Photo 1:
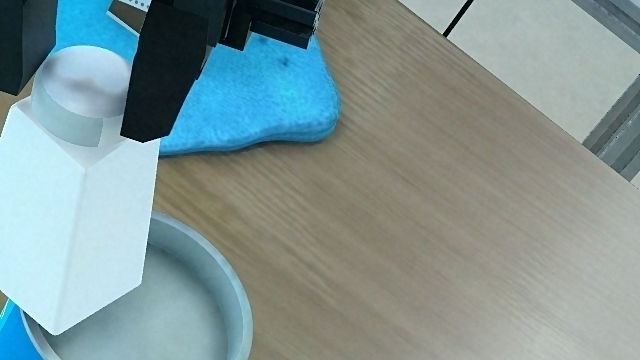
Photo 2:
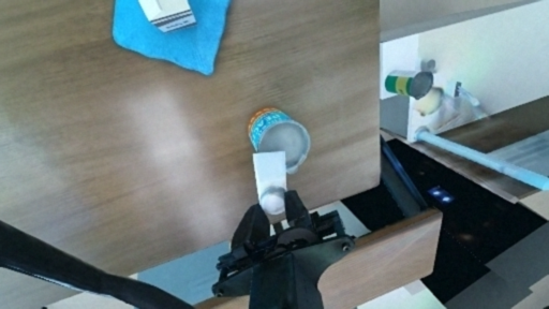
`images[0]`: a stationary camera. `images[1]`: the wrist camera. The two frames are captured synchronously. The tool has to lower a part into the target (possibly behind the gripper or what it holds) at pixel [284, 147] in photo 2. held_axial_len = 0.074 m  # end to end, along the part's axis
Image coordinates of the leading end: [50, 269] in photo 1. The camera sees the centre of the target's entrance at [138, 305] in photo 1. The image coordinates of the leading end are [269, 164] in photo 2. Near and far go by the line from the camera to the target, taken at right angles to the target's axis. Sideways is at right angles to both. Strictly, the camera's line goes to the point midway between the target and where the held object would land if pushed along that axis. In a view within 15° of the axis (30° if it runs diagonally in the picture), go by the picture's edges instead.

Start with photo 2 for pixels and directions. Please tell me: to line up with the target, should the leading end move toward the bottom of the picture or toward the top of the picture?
up
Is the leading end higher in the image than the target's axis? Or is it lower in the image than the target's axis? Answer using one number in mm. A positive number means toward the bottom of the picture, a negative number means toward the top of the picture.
17.9
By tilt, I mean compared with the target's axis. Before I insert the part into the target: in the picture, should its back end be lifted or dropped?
Lifted
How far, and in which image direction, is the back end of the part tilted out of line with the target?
9° to the left
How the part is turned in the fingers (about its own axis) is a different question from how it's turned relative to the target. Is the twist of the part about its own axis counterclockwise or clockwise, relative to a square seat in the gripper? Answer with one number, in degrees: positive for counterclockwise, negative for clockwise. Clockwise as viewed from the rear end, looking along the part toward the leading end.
-25
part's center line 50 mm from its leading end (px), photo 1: [82, 140]
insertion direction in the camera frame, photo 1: [-0.40, 0.57, 0.72]
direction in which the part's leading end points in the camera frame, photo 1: [-0.26, 0.67, 0.69]
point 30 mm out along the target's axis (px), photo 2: [292, 157]
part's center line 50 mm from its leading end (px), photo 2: [273, 188]
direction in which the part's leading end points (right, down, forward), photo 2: [-0.09, -0.44, 0.90]
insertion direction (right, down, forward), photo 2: [-0.26, -0.39, 0.88]
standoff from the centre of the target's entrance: 5.1 mm
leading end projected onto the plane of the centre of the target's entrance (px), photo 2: [268, 162]
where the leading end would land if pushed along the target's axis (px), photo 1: [44, 279]
